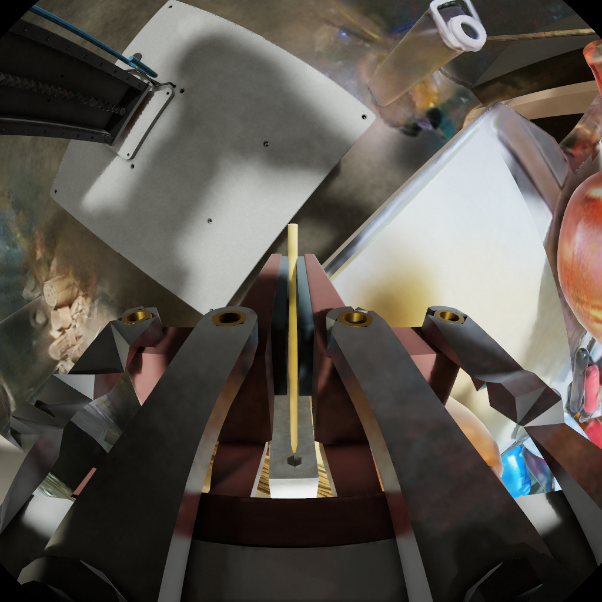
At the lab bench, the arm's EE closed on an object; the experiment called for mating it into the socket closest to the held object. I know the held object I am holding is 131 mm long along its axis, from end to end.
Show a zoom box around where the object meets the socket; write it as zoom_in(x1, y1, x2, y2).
zoom_in(240, 390, 340, 490)
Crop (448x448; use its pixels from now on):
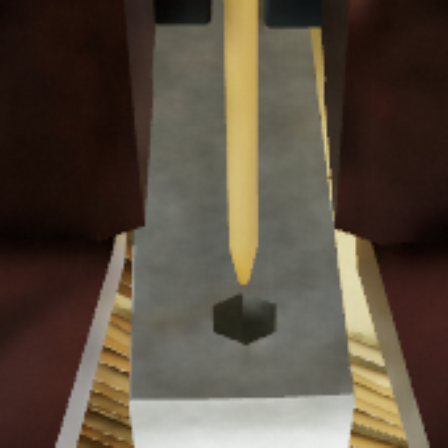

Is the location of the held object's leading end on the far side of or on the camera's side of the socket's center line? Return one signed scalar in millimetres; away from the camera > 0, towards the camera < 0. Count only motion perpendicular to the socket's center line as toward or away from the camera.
+5.0

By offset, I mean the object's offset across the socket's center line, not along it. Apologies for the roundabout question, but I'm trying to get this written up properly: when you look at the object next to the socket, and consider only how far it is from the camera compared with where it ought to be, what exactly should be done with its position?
Move it closer to the camera

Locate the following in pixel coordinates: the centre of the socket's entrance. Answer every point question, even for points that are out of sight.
(244, 318)

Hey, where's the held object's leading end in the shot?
(243, 280)

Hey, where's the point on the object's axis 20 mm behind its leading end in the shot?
(242, 190)

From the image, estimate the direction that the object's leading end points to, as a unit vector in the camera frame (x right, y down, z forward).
[-0.01, 0.92, 0.38]

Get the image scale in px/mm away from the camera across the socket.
5.8

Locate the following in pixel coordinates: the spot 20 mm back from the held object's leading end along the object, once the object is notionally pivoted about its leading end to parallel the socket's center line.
(244, 191)

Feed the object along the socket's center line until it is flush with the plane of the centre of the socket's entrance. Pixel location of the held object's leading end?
(243, 289)

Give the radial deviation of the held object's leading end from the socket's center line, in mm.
5.0
